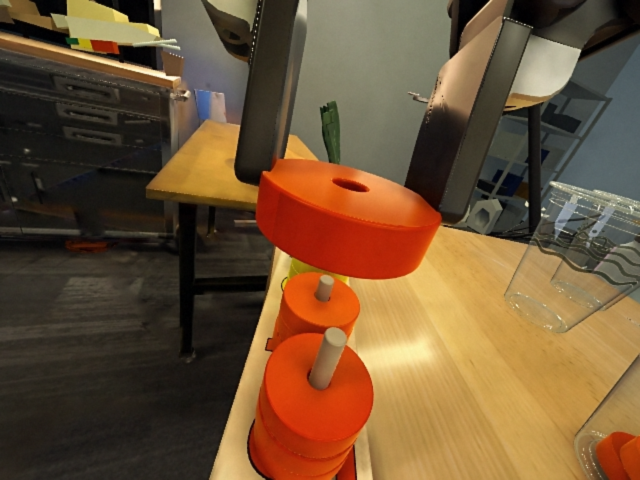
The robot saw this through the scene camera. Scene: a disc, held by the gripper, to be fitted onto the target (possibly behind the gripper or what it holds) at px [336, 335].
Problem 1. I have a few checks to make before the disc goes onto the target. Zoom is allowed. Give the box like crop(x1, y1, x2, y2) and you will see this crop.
crop(130, 110, 420, 400)
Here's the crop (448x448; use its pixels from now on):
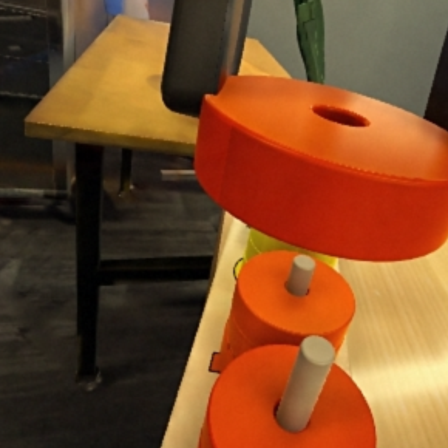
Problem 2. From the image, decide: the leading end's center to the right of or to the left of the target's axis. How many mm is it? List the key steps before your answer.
Leading end at (323, 183), target at (318, 348)
Gap along the axis ≈ 34.0 mm
Pushed straight on, it lands at (272, 345)
Its miss has a component of 44.5 px left
Scale that way ≈ 5.42 px/mm
Offset = 44.5 / 5.42 = 8.2 mm
Answer: 8.2 mm left
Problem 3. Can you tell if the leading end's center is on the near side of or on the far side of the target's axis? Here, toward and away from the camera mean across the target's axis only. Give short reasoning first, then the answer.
Leading end at (323, 183), target at (318, 348)
Gap along the axis ≈ 34.0 mm
Pushed straight on, it lands at (272, 345)
Its miss has a component of 14.3 px to the near side
Scale that way ≈ 4.11 px/mm
Offset = 14.3 / 4.11 = 3.5 mm
Answer: Near side
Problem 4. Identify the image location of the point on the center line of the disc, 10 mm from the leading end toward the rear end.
(343, 117)
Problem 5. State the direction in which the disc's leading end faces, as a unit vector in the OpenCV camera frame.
[-0.23, 0.86, 0.46]
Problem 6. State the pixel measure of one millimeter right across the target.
5.4
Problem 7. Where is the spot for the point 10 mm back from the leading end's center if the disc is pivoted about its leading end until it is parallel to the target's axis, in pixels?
(343, 118)
